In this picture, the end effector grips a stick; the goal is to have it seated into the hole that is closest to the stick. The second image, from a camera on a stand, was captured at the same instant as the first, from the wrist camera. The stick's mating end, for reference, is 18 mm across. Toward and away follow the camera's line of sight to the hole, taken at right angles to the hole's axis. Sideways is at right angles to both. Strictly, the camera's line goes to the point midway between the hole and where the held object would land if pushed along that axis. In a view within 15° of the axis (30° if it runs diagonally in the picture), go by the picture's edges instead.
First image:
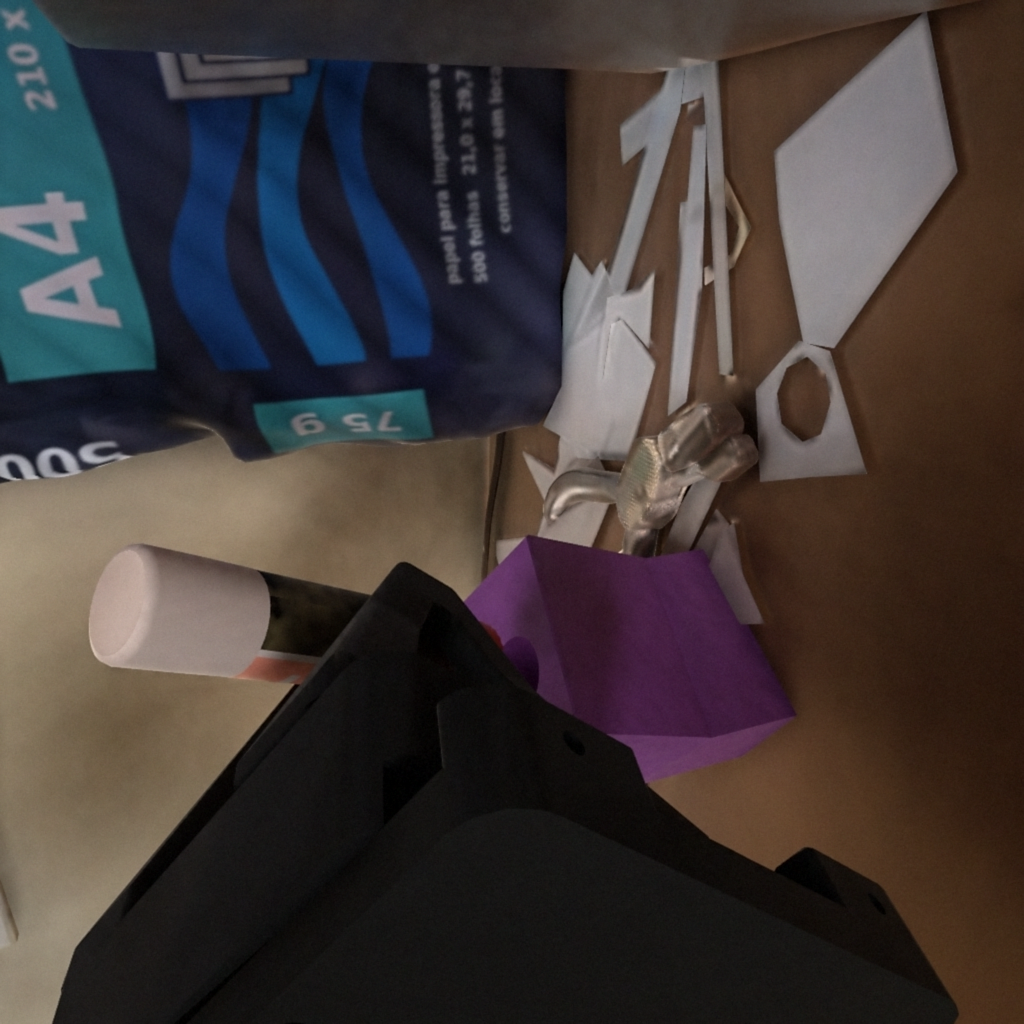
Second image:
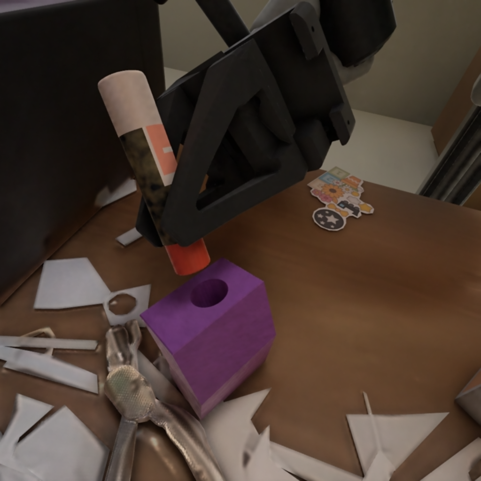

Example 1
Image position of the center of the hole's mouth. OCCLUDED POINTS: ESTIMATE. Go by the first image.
(515, 676)
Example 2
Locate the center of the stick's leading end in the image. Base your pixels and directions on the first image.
(476, 659)
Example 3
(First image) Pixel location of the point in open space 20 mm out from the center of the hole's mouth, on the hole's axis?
(442, 670)
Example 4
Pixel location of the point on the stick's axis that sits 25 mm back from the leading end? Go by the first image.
(396, 646)
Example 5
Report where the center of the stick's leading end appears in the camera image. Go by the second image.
(193, 267)
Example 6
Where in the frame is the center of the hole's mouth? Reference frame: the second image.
(209, 292)
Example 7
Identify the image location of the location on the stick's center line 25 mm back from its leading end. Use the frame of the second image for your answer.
(174, 216)
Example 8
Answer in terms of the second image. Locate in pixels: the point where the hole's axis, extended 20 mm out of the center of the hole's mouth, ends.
(196, 260)
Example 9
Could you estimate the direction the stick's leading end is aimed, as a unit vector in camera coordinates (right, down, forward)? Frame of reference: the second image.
[0.30, 0.91, 0.28]
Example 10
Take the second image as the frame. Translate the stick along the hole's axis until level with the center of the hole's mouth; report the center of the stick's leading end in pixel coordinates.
(202, 288)
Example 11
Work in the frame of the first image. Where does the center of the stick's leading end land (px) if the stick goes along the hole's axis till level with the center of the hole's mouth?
(526, 663)
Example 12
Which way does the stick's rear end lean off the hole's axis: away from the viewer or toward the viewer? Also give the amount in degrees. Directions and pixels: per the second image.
18° away
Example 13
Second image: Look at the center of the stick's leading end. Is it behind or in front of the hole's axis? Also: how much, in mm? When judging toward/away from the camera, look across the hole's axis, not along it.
4.6 mm behind
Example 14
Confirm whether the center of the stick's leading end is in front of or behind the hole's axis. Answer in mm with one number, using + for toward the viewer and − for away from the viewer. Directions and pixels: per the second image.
-4.6
